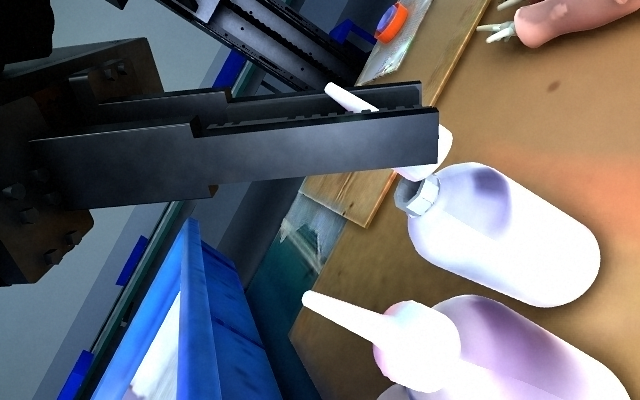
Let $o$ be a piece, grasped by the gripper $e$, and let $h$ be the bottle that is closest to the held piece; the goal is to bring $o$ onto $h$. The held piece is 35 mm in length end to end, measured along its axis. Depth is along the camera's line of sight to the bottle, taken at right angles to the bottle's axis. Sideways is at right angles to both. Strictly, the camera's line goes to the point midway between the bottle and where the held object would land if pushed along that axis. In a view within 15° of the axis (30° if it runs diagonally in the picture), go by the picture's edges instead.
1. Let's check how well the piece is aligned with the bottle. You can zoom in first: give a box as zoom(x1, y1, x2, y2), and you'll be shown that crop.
zoom(300, 0, 530, 230)
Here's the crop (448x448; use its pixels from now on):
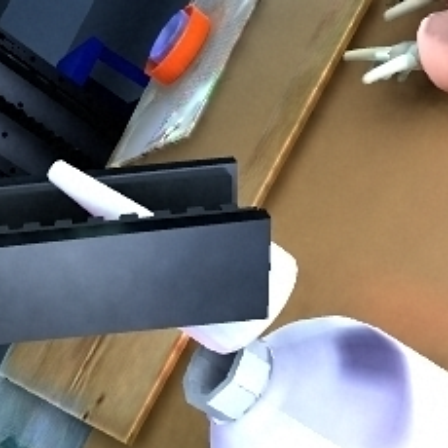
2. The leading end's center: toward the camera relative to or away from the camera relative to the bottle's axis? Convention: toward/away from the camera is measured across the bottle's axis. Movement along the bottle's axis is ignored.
Toward
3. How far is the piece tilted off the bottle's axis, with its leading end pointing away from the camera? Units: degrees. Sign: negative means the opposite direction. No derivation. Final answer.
0
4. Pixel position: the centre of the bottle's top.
(211, 365)
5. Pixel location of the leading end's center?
(254, 305)
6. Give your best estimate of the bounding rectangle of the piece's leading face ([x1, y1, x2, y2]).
[212, 254, 301, 357]
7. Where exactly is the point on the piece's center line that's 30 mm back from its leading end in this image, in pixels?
(84, 187)
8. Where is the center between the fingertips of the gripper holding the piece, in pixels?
(240, 230)
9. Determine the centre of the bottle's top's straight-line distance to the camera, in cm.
11.2 cm
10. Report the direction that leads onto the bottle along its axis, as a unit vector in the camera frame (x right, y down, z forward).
[0.82, 0.44, 0.36]
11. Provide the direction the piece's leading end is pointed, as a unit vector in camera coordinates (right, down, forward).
[0.82, 0.46, 0.35]
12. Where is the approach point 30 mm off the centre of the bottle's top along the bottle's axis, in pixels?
(40, 260)
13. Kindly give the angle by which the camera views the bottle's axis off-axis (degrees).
59°
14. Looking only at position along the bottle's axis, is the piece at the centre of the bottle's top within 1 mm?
Yes
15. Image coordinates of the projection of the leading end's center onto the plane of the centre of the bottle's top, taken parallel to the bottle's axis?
(255, 306)
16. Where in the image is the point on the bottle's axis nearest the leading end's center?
(210, 364)
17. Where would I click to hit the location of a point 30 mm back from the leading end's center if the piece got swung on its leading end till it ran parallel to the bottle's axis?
(82, 191)
